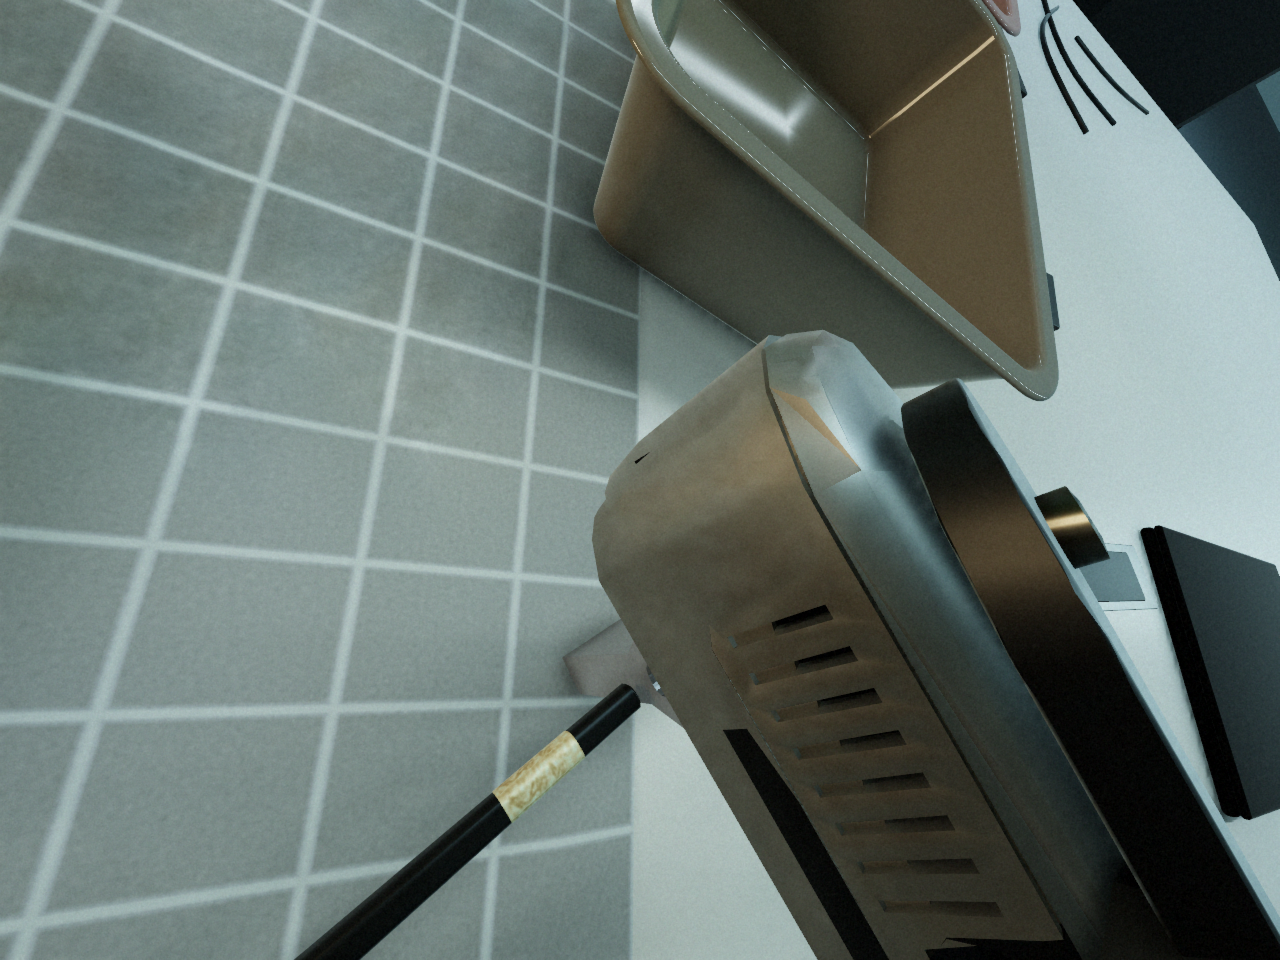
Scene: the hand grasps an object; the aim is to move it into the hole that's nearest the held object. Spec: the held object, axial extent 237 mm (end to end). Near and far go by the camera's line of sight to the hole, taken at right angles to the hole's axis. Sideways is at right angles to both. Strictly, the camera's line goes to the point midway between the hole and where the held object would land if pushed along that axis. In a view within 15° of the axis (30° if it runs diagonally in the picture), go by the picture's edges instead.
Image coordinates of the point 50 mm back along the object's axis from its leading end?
(458, 845)
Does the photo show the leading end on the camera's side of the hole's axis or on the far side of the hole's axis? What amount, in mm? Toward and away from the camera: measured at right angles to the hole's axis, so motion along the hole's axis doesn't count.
far side, 9 mm
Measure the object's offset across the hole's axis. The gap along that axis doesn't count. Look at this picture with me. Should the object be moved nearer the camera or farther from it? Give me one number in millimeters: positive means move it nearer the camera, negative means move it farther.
+9 mm
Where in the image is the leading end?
(632, 693)
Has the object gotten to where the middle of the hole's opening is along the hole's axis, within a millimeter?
no
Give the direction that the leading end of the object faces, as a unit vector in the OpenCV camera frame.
[0.73, -0.44, 0.51]
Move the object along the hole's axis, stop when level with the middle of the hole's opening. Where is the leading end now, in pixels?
(644, 684)
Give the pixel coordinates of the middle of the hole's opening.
(660, 680)
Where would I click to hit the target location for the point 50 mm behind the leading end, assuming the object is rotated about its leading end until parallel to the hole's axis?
(452, 833)
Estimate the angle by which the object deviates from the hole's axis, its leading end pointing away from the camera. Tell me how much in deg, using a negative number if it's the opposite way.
-5
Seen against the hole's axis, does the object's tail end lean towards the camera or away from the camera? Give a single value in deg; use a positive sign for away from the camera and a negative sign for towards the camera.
5
